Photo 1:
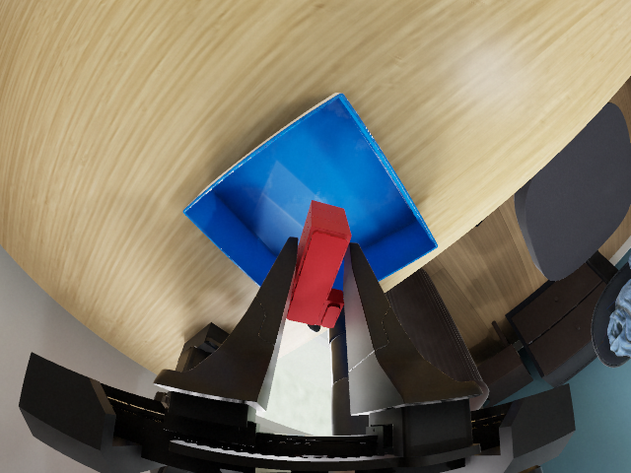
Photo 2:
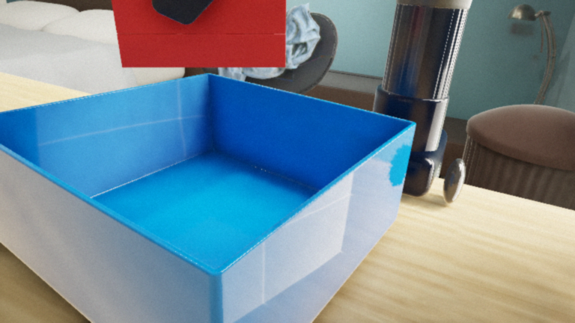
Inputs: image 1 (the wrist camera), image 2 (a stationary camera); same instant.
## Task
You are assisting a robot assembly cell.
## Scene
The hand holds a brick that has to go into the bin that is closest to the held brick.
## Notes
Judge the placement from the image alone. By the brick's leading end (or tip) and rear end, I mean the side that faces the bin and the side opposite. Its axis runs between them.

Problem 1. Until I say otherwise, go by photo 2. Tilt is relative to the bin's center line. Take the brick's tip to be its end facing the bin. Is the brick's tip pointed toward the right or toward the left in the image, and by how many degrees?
Toward the right, 3°
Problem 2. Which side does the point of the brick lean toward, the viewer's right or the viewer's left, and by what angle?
The viewer's right, 3°
